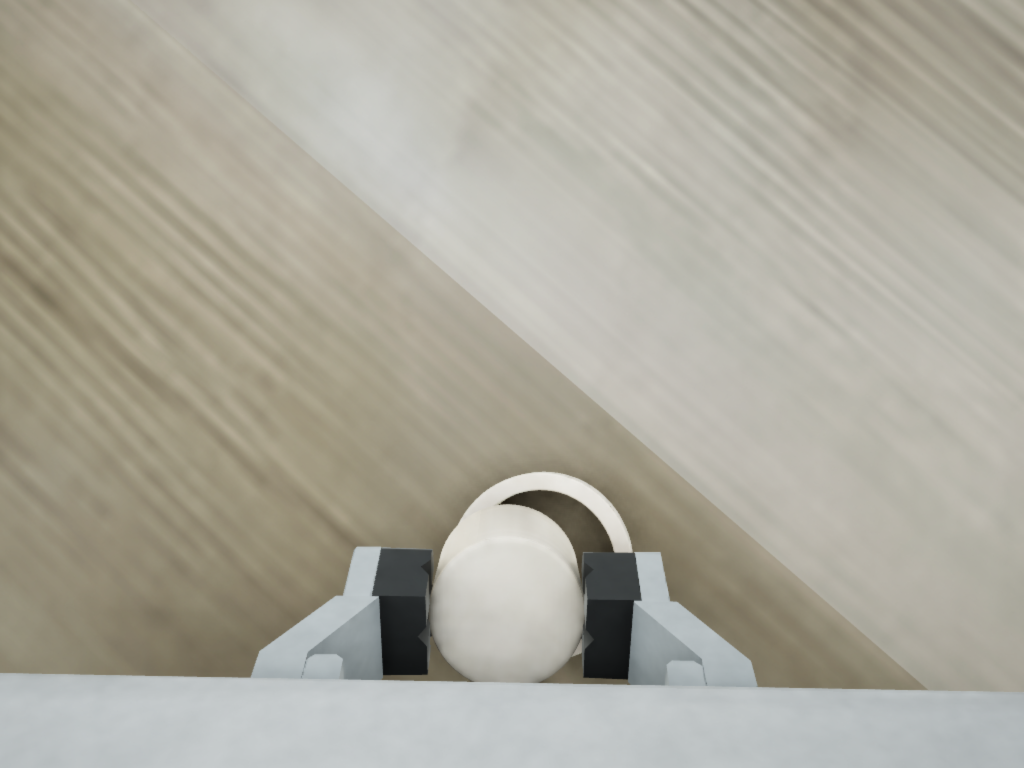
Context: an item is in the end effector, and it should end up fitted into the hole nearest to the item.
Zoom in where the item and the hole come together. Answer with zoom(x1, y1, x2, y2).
zoom(320, 358, 730, 768)
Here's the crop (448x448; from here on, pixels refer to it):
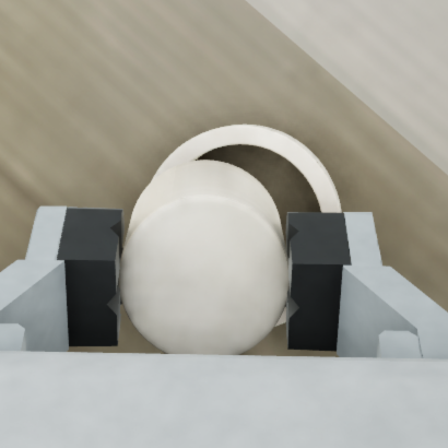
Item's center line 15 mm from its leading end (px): (204, 256)
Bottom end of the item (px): (205, 233)
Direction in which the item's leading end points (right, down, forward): [0.00, -0.11, 0.99]

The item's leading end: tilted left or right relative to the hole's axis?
Left
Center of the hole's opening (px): (240, 228)

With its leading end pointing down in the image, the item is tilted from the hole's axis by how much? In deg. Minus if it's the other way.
-10

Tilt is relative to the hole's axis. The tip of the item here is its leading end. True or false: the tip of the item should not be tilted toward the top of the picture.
True
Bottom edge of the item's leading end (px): (205, 307)
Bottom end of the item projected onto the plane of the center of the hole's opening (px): (209, 229)
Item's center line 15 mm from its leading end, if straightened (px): (197, 242)

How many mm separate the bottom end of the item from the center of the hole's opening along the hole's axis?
Unclear from nearly end-on: roughly 3 to 29 mm. A look from the side would settle it.

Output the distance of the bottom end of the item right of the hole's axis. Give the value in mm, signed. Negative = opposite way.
-6

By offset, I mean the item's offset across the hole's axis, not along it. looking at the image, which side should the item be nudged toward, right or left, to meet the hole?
right
